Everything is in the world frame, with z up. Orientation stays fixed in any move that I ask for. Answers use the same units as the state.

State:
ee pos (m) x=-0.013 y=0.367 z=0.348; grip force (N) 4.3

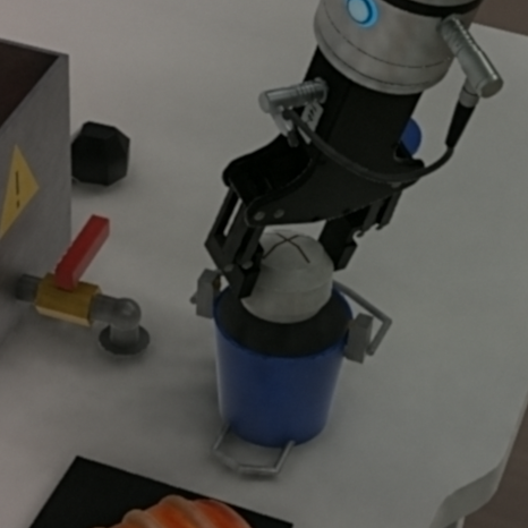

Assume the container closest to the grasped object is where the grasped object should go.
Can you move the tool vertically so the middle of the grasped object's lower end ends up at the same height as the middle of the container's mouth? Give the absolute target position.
x=-0.013 y=0.367 z=0.342
